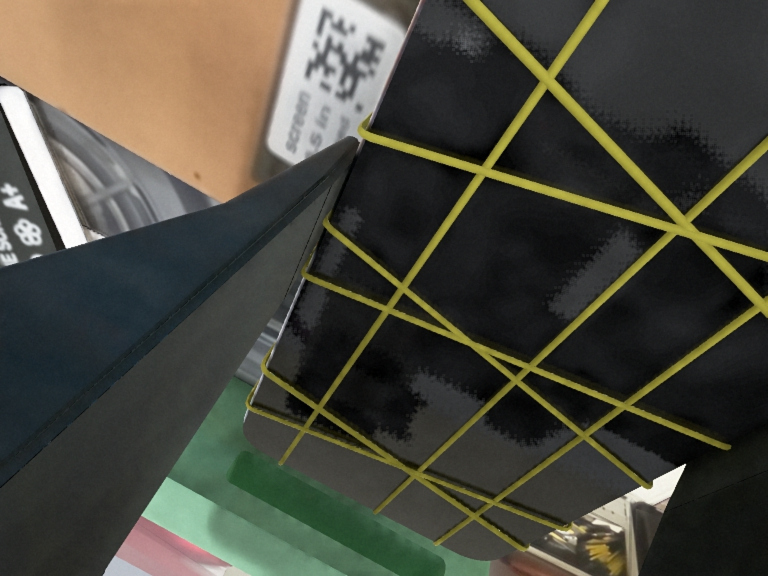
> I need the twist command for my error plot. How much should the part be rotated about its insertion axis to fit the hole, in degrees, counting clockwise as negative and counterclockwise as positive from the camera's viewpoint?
-2°

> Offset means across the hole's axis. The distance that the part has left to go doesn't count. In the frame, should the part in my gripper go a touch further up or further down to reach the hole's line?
up

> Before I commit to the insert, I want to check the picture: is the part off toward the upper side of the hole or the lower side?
It's off toward the lower side in the picture.

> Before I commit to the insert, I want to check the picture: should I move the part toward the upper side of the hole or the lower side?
Move it toward the upper side in the picture.

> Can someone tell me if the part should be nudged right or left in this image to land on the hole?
It should be nudged right.
